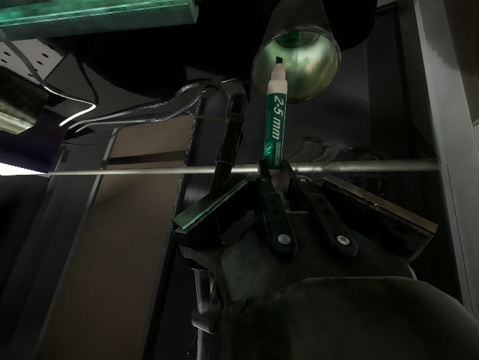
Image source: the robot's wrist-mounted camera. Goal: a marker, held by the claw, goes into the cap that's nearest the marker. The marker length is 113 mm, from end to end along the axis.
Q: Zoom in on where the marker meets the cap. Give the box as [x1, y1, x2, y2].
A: [210, 0, 320, 110]
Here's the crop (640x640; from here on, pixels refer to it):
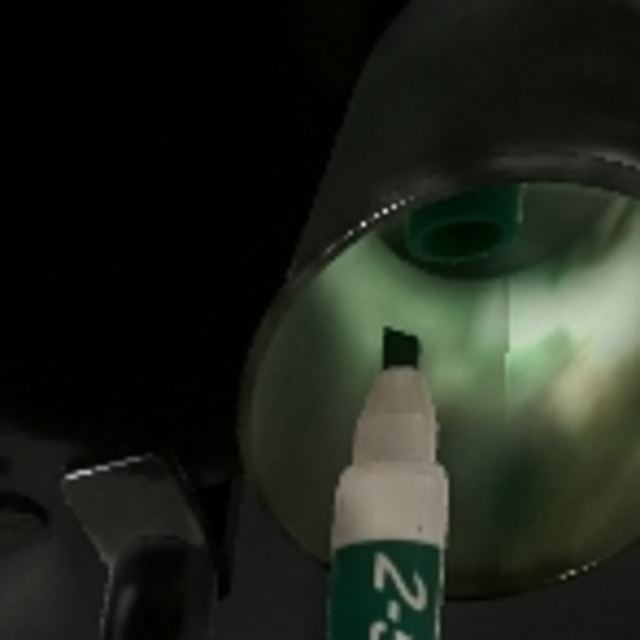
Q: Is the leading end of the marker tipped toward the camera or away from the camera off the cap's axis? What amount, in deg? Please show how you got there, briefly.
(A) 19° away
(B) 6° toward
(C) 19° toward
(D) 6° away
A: If it were straight, the marker would be seen about 73° from end-on
It's seen about 67° from end-on
Its rear end leans 73 - 67 = 6° toward the camera, so its leading end points away from the camera
Answer: D
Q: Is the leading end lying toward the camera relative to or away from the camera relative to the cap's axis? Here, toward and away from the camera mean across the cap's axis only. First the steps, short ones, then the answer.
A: Leading end at (398, 328), cap at (461, 239)
Gap along the axis ≈ 14.4 mm
Pushed straight in, it lands at (404, 209)
Its miss has a component of 36.8 px toward the camera
Scale that way ≈ 3.07 px/mm
Offset = 36.8 / 3.07 = 12.0 mm
Answer: Toward
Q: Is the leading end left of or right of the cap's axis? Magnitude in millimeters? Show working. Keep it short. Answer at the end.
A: Leading end at (398, 328), cap at (461, 239)
Gap along the axis ≈ 14.4 mm
Pushed straight in, it lands at (404, 209)
Its miss has a component of 59.3 px left
Scale that way ≈ 7.07 px/mm
Offset = 59.3 / 7.07 = 8.4 mm
Answer: Left, 8.4 mm
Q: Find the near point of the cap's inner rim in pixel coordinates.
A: (464, 221)
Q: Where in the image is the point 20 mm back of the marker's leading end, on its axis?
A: (388, 477)
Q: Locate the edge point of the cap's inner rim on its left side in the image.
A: (419, 244)
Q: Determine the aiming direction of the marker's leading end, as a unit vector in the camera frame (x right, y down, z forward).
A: [0.03, -0.98, -0.21]
